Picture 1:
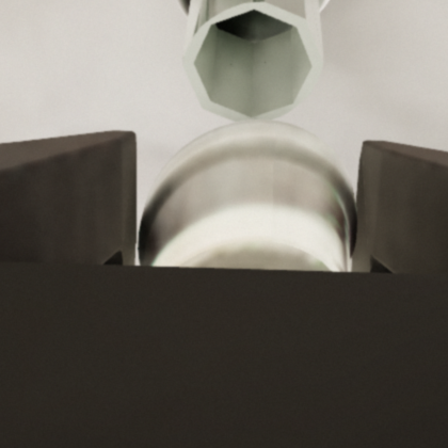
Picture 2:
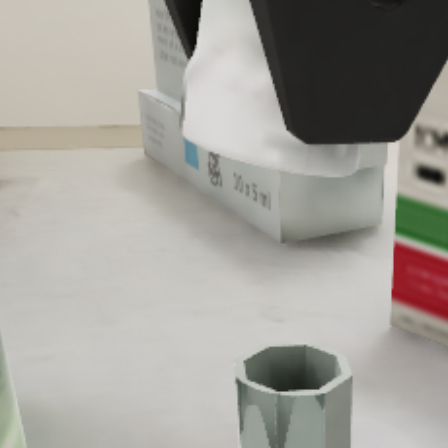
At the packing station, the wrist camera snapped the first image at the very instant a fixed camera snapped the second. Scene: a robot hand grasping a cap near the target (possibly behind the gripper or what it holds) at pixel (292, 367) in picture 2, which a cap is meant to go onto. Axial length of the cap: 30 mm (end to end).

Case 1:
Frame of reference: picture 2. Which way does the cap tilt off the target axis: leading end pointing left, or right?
Left
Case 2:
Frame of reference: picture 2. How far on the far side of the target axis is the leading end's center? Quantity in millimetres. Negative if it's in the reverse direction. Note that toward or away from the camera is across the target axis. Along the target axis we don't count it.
-1.2
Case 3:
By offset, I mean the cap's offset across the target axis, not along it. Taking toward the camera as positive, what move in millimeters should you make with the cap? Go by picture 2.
-1.2 mm
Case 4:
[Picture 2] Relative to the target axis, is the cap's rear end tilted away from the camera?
Yes
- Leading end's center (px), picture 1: [248, 212]
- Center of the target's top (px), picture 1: [253, 64]
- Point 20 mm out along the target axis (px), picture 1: [251, 141]
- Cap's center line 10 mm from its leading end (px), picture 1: [247, 249]
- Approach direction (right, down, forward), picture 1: [-0.01, -0.49, 0.87]
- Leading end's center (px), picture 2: [269, 152]
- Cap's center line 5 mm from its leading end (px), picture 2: [275, 110]
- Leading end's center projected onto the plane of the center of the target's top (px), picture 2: [276, 371]
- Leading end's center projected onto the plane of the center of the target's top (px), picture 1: [252, 84]
